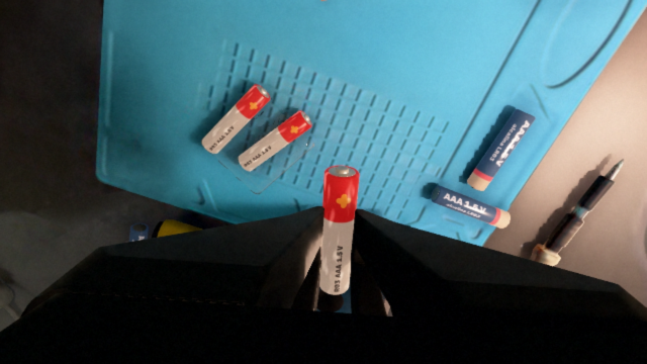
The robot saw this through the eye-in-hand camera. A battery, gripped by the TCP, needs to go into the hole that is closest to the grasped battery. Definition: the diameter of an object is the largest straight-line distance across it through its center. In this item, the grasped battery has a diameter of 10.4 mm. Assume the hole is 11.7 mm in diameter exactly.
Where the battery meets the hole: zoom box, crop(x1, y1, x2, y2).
crop(230, 170, 420, 360)
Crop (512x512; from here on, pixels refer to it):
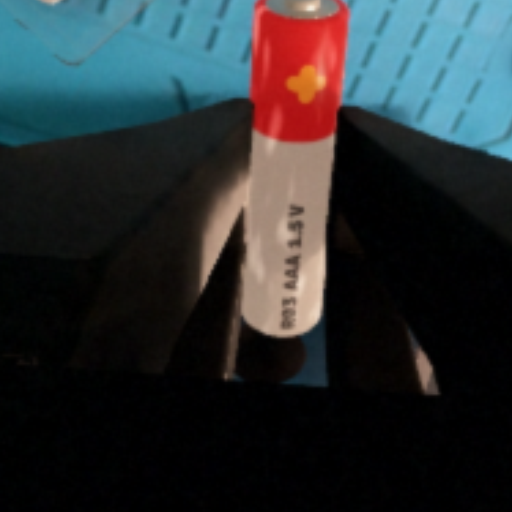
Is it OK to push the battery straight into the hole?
Not yet. Shift the battery 1.7 mm left and 4.7 mm away from the camera. Then slide it straight in.
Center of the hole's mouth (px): (264, 351)
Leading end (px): (280, 310)
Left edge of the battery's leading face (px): (240, 307)
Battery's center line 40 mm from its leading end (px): (300, 28)
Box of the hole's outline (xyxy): [222, 322, 306, 384]
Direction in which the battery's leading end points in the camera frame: [-0.04, 0.91, 0.41]
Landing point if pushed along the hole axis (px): (275, 378)
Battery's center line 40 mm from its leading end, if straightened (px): (299, 28)
